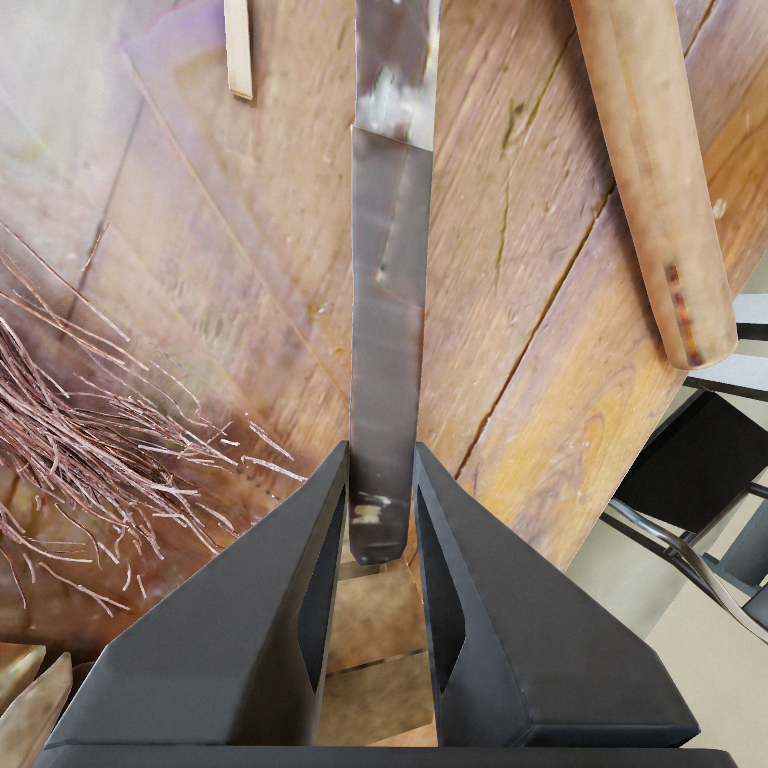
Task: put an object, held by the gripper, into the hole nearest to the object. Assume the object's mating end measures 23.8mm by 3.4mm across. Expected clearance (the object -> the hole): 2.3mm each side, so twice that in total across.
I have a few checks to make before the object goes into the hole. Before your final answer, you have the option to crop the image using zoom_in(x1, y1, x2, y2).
zoom_in(200, 320, 490, 610)
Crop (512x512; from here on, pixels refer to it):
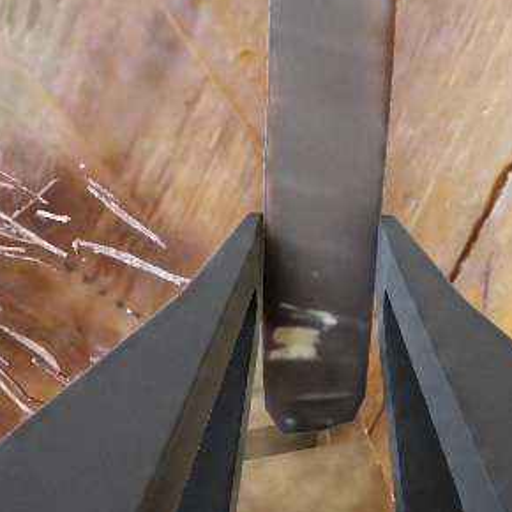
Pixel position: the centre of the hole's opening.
(267, 440)
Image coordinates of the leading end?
(312, 429)
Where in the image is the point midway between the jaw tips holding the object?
(320, 235)
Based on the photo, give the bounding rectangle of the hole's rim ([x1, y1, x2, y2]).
[202, 418, 329, 466]
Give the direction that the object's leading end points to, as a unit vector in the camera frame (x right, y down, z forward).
[-0.04, 0.97, 0.25]
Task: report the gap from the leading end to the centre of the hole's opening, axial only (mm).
3.0
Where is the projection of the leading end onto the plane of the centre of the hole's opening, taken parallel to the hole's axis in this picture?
(311, 439)
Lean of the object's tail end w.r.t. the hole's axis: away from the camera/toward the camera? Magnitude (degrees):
0°
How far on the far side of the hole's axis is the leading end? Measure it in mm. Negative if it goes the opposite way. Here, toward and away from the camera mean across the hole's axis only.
0.2
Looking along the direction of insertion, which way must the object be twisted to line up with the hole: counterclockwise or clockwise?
counterclockwise
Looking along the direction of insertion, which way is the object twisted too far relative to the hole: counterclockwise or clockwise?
clockwise
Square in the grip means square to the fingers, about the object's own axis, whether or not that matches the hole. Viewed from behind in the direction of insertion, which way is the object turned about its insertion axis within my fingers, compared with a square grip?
Anticlockwise
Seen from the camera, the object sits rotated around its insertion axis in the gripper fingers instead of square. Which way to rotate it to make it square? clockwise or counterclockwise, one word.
clockwise
